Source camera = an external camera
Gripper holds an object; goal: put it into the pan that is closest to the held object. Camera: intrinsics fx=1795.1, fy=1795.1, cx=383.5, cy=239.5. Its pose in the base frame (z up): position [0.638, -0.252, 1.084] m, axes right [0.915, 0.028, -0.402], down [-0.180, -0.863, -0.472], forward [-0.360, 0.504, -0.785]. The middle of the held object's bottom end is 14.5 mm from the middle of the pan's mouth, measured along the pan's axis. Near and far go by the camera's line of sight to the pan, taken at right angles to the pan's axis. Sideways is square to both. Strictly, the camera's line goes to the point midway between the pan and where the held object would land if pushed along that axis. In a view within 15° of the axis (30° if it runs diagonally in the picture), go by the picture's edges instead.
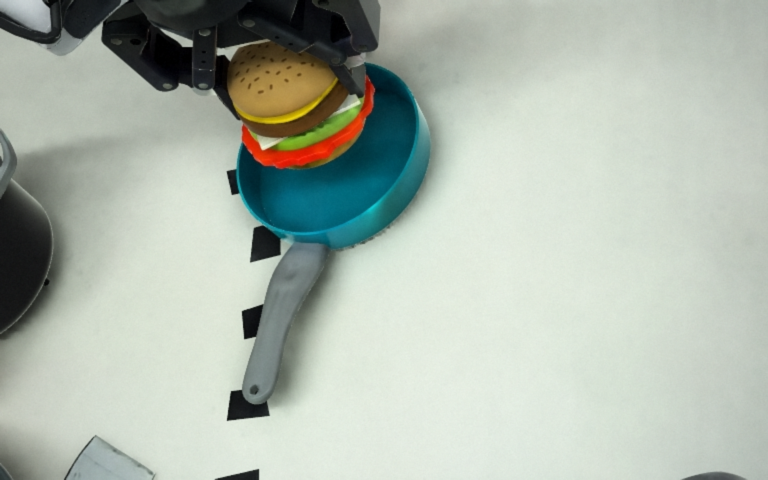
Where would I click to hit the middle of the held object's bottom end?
(316, 131)
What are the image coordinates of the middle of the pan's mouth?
(325, 146)
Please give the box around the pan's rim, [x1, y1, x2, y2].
[239, 63, 416, 232]
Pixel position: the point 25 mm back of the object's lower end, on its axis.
(299, 100)
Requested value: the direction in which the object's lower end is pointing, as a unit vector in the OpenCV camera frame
[0.35, 0.64, 0.69]
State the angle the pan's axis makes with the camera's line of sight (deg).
41.8
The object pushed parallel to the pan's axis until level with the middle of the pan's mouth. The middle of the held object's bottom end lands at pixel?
(327, 144)
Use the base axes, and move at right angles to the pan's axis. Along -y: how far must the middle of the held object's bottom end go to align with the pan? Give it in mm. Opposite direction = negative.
+0.7
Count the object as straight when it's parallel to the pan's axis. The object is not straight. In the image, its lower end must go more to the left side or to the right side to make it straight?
right
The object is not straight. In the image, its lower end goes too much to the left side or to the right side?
left
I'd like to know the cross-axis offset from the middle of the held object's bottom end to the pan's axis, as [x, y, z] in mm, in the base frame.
[-1.1, -0.7, 0.0]
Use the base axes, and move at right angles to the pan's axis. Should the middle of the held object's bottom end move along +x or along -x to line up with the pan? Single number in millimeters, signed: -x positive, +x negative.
+1.1
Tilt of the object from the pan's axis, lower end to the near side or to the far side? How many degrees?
8.0° to the near side
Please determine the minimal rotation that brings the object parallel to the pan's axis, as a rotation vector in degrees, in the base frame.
[11, -2, 0]
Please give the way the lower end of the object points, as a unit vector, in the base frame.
[-0.04, -0.20, -0.98]
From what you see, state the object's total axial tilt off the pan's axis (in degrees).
11.5
